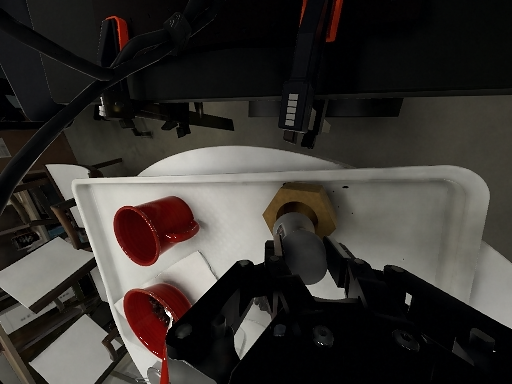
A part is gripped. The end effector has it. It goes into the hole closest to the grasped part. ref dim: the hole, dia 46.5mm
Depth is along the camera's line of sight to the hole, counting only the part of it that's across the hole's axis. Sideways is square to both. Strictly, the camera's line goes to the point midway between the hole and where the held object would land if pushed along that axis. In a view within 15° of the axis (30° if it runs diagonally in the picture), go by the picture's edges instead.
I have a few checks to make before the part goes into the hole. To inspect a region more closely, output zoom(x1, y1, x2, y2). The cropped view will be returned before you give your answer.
zoom(220, 170, 360, 310)
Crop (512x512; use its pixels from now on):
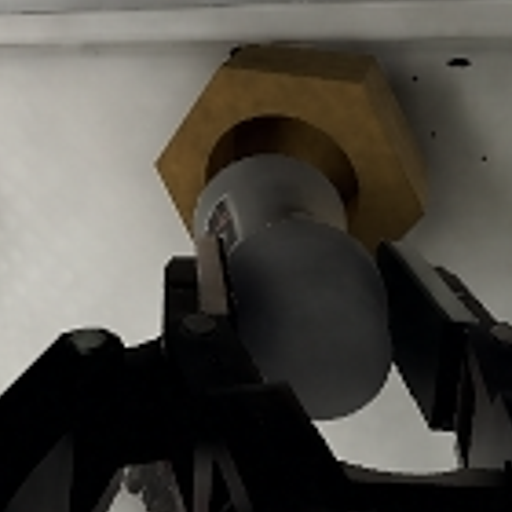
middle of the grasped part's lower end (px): [268, 226]
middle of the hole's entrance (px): [279, 188]
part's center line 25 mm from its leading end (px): [282, 262]
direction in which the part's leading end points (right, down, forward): [0.04, -0.17, 0.98]
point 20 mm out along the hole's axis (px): [263, 216]
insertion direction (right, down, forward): [0.41, -0.26, 0.88]
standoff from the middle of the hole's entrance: 10 mm
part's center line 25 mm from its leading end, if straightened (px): [245, 268]
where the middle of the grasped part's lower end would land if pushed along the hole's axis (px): [275, 212]
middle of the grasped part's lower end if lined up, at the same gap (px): [271, 201]
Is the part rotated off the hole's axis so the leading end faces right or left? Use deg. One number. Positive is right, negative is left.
-17
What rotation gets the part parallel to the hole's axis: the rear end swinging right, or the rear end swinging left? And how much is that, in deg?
17 degrees left
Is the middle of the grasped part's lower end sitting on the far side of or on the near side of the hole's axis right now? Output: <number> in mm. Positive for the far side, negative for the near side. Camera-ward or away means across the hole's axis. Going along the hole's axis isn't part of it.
8
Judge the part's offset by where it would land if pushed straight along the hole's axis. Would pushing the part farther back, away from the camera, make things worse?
Yes
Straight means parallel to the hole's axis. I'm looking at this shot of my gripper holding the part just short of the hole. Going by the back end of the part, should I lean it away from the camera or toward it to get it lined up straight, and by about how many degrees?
Away from the camera, 14°
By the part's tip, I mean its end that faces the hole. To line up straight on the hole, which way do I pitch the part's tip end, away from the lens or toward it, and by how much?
Toward the lens, 14°
